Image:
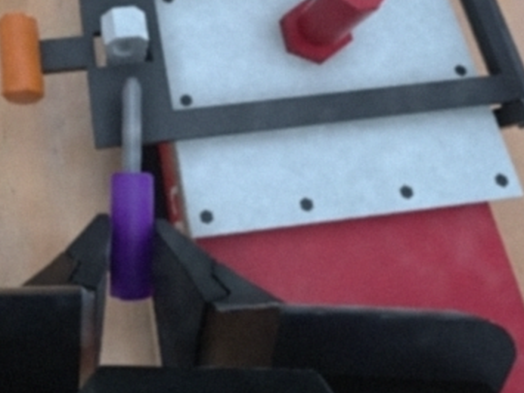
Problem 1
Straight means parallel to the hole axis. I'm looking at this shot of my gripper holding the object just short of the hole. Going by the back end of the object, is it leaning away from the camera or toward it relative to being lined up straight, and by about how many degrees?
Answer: Away from the camera, 3°

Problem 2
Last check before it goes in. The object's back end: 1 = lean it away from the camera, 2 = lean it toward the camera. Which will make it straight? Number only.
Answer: 2

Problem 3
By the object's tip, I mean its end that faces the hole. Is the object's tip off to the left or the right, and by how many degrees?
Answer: The right, 8°

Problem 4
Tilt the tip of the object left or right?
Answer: Left

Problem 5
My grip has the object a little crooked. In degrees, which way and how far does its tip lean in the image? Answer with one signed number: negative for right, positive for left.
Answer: -8°

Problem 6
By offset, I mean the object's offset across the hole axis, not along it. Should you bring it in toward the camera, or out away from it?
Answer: Out away from it
